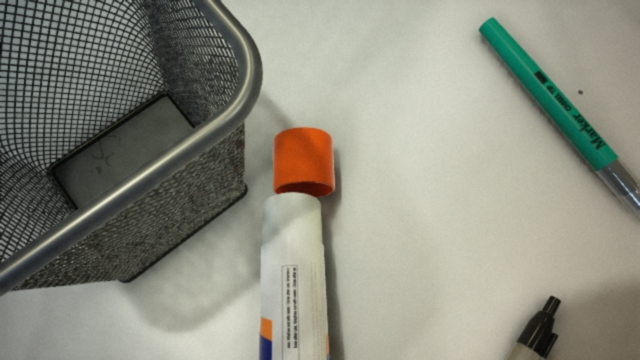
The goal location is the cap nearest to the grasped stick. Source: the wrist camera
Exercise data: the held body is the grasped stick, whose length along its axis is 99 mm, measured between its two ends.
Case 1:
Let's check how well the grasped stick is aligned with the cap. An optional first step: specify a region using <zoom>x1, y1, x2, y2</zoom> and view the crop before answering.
<zoom>110, 60, 410, 360</zoom>
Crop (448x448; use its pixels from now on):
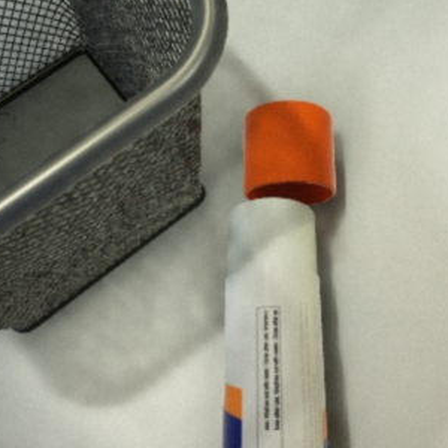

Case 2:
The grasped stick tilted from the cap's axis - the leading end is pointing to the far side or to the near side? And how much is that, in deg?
Far side, 12°

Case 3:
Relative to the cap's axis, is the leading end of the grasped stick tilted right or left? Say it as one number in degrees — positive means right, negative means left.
0

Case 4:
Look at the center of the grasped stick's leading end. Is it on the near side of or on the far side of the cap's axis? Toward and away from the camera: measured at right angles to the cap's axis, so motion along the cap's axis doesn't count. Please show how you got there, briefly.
Leading end at [271, 218], cap at [289, 194]
Gap along the axis ≈ 7.7 mm
Pushed straight in, it lands at [271, 192]
Its miss has a component of 2.9 px to the near side
Scale that way ≈ 0.95 px/mm
Offset = 2.9 / 0.95 = 3.1 mm
Answer: Near side
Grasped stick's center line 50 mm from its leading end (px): [274, 395]
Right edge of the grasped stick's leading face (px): [314, 216]
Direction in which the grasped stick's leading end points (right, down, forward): [-0.04, -0.87, 0.49]
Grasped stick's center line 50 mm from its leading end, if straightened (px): [274, 399]
